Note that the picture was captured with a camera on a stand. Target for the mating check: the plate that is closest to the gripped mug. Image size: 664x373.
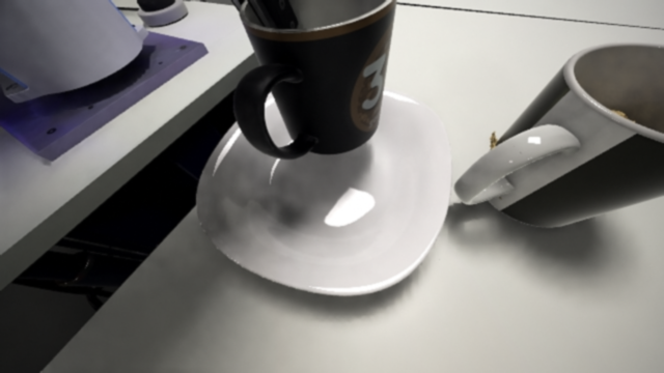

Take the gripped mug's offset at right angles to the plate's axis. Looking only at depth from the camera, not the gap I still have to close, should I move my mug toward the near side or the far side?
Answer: Toward the near side.
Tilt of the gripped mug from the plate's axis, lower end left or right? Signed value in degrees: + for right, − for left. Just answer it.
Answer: +1
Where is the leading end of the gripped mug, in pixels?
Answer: (332, 120)
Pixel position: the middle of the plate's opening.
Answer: (327, 152)
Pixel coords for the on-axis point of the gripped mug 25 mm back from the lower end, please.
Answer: (329, 96)
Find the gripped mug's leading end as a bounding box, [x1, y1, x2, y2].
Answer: [288, 92, 378, 155]
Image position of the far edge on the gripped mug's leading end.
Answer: (328, 92)
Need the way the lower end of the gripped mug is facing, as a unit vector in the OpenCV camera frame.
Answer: [0.10, 0.50, 0.86]
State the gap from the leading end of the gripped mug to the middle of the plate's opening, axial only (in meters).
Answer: 0.0041
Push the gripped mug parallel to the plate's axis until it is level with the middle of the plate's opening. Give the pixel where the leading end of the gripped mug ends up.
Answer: (332, 123)
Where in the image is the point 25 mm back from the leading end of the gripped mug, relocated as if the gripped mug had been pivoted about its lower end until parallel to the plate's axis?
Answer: (330, 96)
